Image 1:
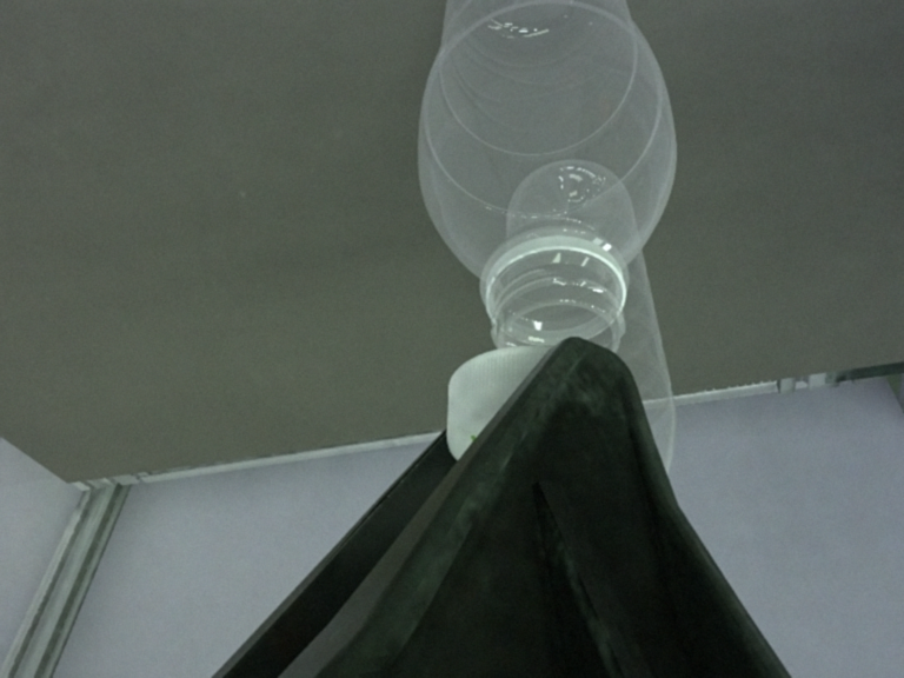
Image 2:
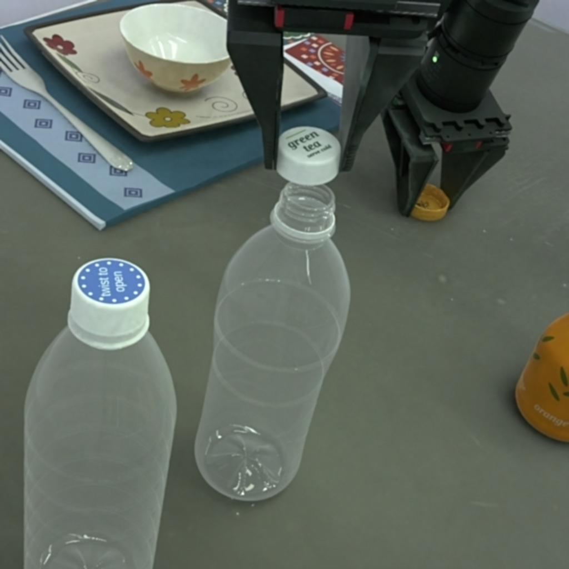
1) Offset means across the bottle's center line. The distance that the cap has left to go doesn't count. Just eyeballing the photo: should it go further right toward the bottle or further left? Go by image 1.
It should go further right.
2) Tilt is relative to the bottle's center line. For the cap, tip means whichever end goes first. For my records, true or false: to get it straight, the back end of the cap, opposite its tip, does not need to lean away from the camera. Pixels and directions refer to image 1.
True
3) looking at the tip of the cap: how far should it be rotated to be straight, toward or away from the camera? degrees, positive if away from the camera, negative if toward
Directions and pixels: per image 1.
+6.0°
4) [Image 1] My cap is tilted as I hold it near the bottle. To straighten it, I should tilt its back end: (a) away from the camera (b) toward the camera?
b
